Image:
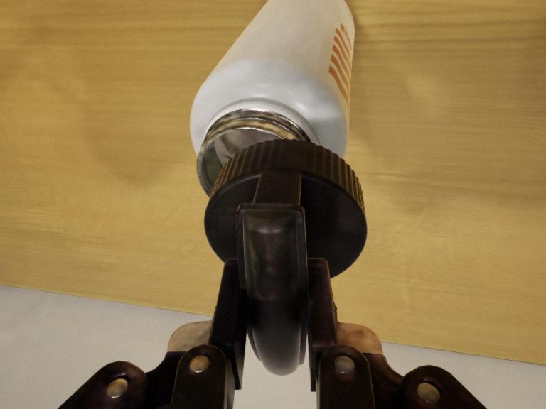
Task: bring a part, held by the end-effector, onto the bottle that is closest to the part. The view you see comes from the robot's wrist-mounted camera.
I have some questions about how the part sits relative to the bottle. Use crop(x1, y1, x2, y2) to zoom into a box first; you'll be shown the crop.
crop(100, 60, 410, 370)
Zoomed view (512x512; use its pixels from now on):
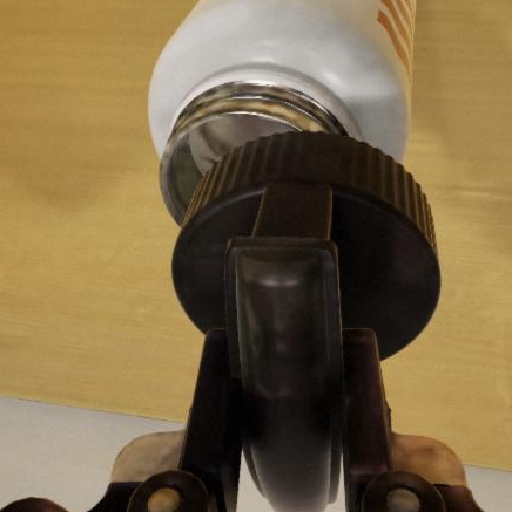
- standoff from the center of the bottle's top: 13.0 mm
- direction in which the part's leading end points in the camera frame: [0.10, -0.65, 0.76]
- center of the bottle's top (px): (251, 197)
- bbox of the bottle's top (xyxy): [157, 110, 348, 269]
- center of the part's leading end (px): (309, 234)
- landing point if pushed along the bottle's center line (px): (316, 206)
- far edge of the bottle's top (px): (234, 264)
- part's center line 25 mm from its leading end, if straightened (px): (294, 298)
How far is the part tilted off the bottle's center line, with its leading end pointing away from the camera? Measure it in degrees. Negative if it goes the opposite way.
2
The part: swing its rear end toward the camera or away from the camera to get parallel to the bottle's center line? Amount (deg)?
away, 2°
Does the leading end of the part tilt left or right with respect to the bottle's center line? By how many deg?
left, 5°
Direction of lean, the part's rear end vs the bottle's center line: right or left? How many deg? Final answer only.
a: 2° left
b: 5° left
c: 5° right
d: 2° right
c
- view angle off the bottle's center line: 39°
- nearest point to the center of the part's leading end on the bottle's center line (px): (241, 224)
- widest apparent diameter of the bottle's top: 196 px
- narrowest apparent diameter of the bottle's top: 151 px
